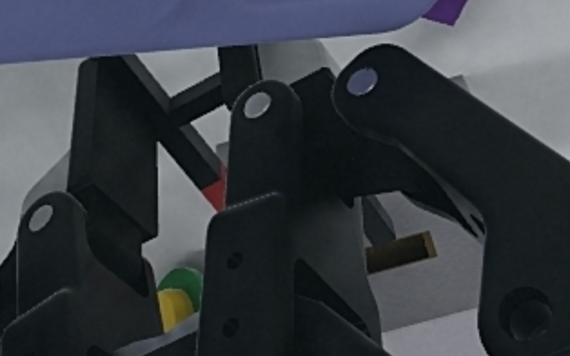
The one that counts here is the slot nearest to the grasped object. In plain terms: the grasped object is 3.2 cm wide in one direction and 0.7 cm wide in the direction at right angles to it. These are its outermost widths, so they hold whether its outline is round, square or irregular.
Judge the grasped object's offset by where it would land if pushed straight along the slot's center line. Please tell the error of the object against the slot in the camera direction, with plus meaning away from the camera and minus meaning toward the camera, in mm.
-3.5 mm
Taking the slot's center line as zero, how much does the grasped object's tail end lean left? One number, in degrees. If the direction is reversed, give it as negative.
13.7
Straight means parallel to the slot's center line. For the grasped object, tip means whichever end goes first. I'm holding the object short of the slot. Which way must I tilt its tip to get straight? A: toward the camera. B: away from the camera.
B
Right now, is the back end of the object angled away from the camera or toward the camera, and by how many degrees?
Away from the camera, 4.4 degrees
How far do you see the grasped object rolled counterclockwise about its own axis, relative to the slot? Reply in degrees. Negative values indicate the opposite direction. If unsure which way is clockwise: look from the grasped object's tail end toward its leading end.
-0.9
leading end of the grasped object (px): (338, 255)
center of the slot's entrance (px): (364, 261)
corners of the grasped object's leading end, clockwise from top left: (282, 271), (392, 218), (397, 239), (283, 292)
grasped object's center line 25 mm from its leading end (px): (287, 190)
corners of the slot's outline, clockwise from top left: (302, 266), (422, 233), (429, 257), (306, 290)
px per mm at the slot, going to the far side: 3.1
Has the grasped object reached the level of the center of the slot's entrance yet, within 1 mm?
no
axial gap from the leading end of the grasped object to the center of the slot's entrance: 9.4 mm
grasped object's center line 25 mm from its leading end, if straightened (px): (312, 185)
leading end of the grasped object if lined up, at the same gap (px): (356, 237)
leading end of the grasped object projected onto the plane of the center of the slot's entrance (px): (347, 280)
